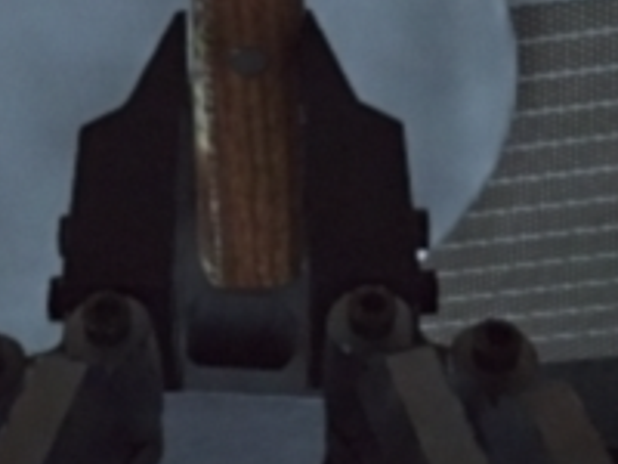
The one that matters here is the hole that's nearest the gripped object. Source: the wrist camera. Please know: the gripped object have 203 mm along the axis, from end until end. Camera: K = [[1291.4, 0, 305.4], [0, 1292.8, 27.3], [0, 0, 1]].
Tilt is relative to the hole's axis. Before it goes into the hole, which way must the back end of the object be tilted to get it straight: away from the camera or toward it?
The back end must be tilted 5° away from the camera.
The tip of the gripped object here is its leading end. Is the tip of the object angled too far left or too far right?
Too far right
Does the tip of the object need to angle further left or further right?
Further left
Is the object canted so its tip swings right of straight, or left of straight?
Right
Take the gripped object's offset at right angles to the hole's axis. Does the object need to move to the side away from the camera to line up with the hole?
Yes
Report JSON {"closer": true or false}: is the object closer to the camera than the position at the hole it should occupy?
{"closer": true}
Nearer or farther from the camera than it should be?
nearer
